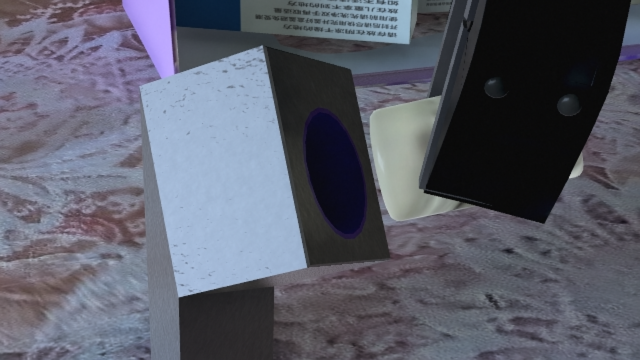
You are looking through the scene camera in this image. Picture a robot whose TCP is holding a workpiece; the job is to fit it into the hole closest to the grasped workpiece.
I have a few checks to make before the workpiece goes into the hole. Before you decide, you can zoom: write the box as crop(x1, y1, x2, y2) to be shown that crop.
crop(250, 40, 470, 260)
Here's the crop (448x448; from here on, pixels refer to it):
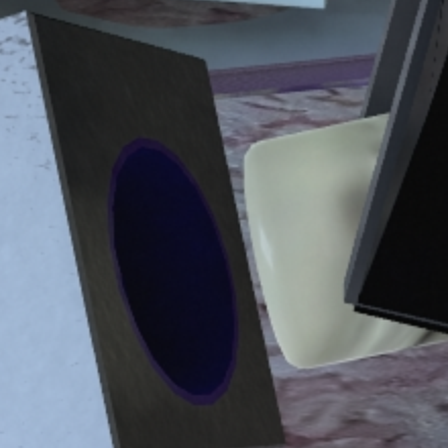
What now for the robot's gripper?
Swing the workpiece's back end 3 degrees toward the top of the picture and 16 degrees to the near side, pivoting on its leading end. Shift the workpiece 1 mm toward the top of the picture and 1 mm to the far side. Then slide it straight in.
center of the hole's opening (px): (175, 270)
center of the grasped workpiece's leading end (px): (266, 258)
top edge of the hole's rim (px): (142, 147)
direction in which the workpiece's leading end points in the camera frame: [-0.97, 0.20, 0.16]
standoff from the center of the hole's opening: 12 mm
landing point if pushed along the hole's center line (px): (174, 283)
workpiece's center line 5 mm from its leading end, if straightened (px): (306, 248)
